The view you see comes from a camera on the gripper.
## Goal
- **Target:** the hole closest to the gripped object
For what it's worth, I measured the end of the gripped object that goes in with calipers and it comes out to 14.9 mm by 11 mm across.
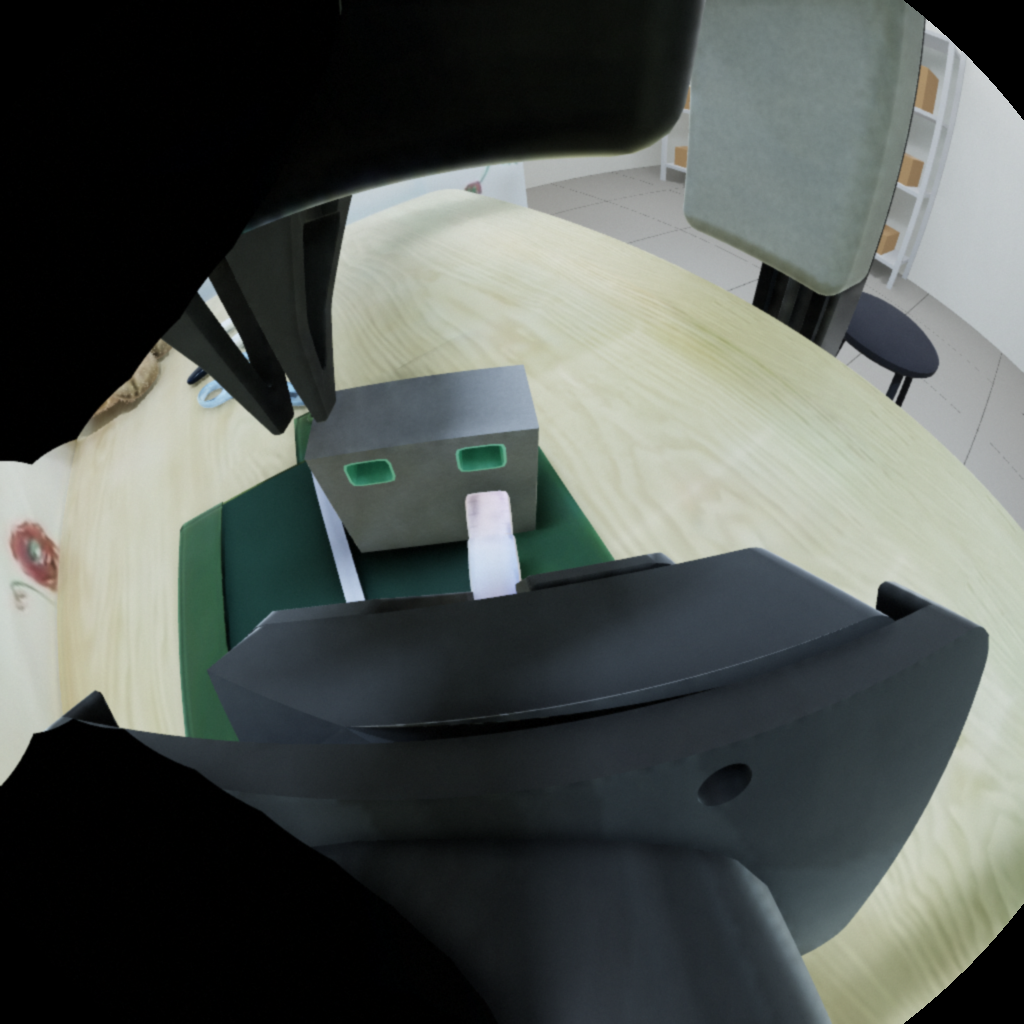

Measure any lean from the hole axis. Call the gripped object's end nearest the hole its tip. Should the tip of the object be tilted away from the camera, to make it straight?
No
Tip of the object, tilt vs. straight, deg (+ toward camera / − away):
-5.5°
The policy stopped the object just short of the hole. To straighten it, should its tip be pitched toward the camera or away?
Its tip should be pitched toward the camera.
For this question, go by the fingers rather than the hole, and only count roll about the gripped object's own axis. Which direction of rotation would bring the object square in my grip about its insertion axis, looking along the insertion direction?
Counterclockwise
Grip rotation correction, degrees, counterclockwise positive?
+5.7°
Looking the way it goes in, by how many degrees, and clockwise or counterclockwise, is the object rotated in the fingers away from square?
It's rotated 5.7° clockwise away from square.
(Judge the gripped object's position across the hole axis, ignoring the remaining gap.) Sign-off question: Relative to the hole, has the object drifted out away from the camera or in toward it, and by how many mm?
Out away from the camera, 4.3 mm
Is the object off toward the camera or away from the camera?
away from the camera
